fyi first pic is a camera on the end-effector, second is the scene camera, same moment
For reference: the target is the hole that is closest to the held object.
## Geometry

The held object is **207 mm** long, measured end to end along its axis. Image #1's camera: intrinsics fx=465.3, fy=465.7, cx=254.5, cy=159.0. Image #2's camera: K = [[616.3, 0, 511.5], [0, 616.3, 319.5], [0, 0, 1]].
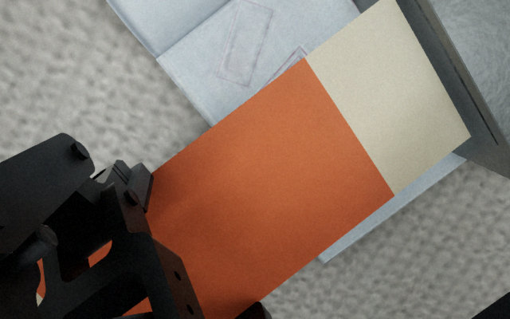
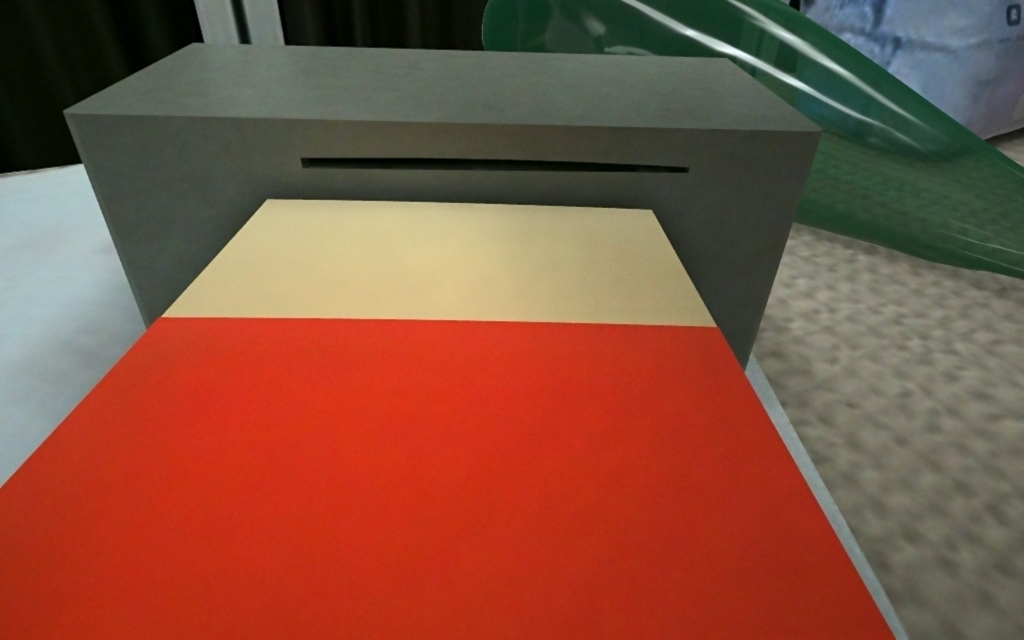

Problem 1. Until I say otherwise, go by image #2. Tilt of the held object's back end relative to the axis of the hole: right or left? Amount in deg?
1 deg left

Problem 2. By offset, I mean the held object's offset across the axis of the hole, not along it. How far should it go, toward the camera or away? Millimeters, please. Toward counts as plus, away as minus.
+6.0 mm

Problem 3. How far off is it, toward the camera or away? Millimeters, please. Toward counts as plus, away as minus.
-6.0 mm

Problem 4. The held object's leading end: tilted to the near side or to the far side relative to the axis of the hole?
far side

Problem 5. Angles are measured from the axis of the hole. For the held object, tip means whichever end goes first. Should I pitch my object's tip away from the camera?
No.

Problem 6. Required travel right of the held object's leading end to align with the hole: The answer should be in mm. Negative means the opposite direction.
6.0

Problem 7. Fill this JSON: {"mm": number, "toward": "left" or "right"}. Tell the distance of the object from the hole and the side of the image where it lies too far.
{"mm": 6.0, "toward": "left"}
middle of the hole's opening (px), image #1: (458, 75)
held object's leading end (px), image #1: (433, 68)
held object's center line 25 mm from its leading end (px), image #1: (382, 107)
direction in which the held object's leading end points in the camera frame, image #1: [0.79, -0.61, 0.02]
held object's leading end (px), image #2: (461, 205)
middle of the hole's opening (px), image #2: (497, 164)
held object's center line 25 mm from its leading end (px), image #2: (450, 267)
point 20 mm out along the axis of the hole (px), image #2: (497, 213)
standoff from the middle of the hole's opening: 4.7 mm
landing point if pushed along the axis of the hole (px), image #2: (462, 194)
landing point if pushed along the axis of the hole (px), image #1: (443, 60)

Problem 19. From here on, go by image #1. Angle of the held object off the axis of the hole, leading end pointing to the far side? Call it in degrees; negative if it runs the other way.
4

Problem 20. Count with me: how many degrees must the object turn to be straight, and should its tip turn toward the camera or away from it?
4 degrees, toward the camera.
